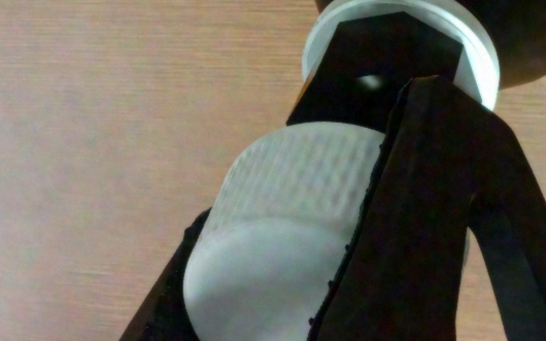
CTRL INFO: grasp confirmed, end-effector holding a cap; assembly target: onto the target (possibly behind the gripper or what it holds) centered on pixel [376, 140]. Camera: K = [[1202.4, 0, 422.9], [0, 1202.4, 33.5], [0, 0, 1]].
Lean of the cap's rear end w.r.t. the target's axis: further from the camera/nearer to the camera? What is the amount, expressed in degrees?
Nearer, 1°

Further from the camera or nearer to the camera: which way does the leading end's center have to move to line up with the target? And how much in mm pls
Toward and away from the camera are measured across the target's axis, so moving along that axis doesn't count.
Further, 2.8 mm
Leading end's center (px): (344, 224)
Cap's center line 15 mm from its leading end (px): (313, 313)
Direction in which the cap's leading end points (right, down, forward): [0.17, -0.52, 0.84]
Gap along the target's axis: 20.2 mm
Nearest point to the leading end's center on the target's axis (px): (340, 241)
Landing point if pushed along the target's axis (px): (380, 124)
